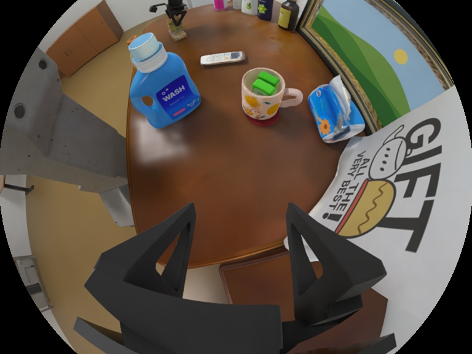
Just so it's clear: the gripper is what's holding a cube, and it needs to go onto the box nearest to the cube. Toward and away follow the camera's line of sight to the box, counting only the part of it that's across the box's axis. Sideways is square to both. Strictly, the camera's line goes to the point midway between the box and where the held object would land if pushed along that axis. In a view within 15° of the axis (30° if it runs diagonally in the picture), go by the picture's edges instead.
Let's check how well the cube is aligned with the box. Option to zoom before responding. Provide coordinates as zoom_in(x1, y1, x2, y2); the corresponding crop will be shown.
zoom_in(110, 0, 210, 100)
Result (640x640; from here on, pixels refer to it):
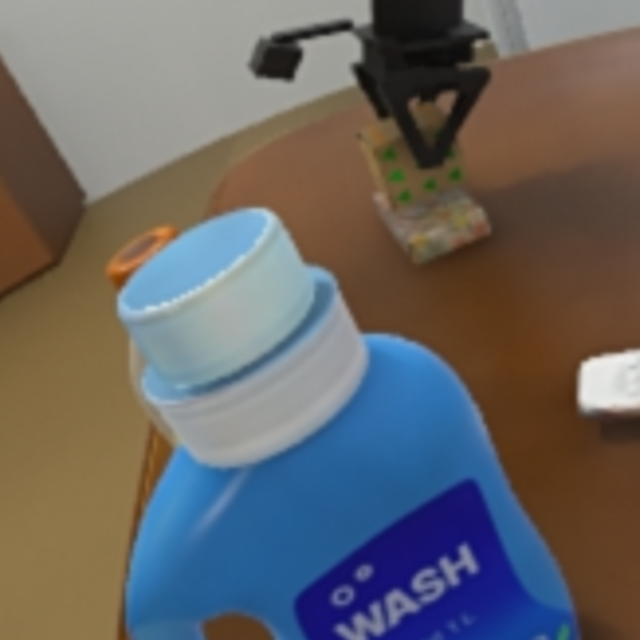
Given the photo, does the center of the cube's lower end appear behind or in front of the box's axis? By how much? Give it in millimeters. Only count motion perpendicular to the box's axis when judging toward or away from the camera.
Unclear from this view: somewhere between 7.0 mm behind and 37.0 mm behind. A closer look or another angle would help.
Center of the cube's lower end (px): [424, 185]
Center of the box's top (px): [425, 201]
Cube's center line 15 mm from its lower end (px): [418, 168]
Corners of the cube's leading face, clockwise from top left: [379, 191], [451, 160], [472, 180], [396, 212]
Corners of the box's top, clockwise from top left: [371, 195], [440, 165], [484, 210], [408, 243]
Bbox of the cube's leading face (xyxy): [379, 160, 472, 212]
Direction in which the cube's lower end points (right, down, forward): [0.05, 0.20, 0.98]
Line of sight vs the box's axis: 65°
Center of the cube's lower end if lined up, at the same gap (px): [422, 194]
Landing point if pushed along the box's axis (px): [426, 192]
